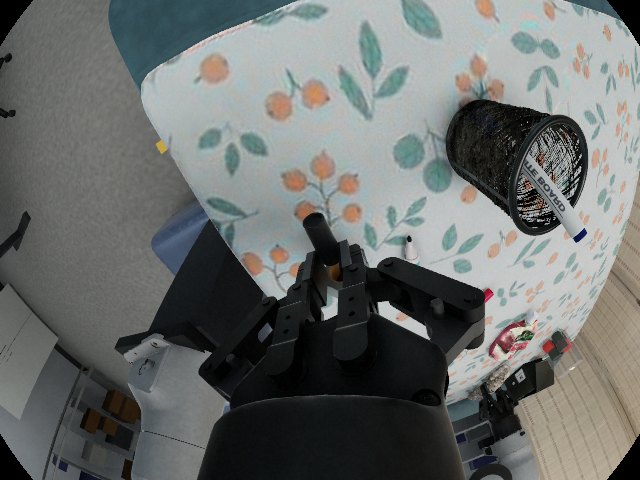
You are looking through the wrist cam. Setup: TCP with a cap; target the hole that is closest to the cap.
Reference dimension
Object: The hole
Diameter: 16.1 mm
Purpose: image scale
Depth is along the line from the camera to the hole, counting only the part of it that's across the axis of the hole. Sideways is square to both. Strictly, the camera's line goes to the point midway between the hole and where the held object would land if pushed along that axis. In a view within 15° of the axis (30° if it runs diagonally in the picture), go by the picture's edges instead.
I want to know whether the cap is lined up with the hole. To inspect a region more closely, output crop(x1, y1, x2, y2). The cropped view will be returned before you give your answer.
crop(260, 200, 370, 310)
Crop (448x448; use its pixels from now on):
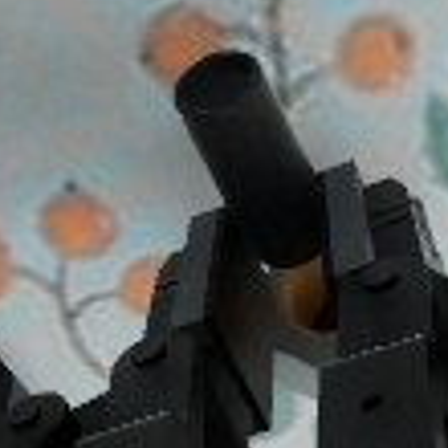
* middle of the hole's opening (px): (327, 291)
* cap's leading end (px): (292, 232)
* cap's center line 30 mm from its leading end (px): (233, 115)
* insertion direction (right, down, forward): [0.27, 0.46, 0.85]
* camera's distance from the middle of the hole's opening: 19.6 cm
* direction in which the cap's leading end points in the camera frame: [0.33, 0.63, 0.70]
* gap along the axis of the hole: 21.2 mm
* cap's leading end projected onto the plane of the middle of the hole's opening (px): (318, 278)
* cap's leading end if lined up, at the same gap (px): (302, 246)

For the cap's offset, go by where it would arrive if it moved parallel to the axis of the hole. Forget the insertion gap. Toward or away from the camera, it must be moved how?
Toward the camera

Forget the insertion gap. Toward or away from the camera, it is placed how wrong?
Too far away from the camera

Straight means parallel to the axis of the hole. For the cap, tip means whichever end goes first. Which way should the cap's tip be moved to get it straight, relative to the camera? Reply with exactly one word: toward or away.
away
